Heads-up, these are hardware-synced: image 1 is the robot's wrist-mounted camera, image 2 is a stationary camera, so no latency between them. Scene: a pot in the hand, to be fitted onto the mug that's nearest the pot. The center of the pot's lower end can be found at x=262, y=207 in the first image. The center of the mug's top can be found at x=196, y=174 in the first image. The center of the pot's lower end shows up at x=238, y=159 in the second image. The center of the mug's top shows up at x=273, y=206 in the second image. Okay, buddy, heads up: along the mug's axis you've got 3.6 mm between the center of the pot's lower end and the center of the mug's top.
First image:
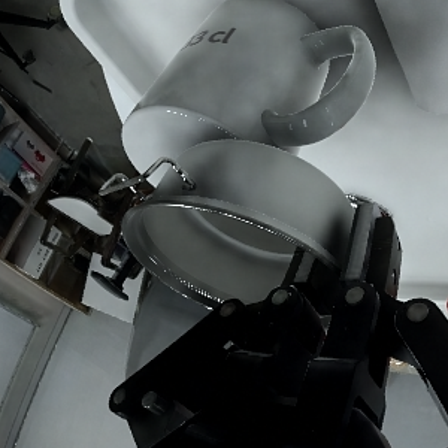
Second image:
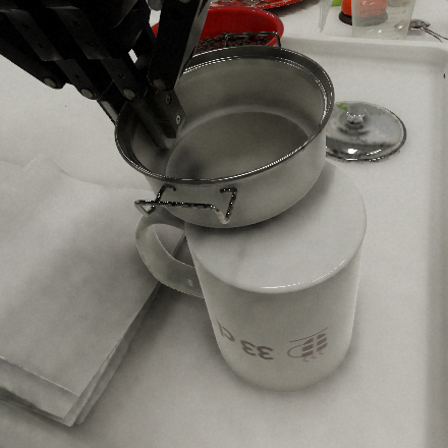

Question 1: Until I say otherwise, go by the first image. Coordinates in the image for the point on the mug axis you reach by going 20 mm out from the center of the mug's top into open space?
x=178, y=209
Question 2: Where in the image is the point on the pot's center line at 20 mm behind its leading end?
x=247, y=244
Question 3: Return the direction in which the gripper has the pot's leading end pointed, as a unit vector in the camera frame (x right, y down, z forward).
[0.27, -0.74, 0.62]
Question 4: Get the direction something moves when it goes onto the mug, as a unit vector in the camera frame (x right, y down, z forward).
[0.29, -0.78, 0.55]
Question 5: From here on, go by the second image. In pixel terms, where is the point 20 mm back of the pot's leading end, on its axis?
x=230, y=130
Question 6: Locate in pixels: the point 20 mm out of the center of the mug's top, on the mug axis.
x=271, y=174
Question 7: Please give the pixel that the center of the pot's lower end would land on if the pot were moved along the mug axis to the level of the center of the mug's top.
x=239, y=164
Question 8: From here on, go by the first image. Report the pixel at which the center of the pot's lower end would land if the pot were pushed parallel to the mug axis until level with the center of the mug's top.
x=264, y=201
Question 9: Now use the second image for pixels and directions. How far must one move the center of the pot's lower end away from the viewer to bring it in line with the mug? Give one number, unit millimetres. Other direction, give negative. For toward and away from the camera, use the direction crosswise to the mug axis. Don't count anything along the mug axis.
-30.8
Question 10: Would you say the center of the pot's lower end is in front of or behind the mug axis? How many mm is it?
30.8 mm behind
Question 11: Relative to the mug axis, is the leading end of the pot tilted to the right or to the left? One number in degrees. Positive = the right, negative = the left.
4.6
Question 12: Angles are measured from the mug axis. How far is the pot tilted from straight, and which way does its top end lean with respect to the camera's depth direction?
2.0 degrees, top end toward the camera
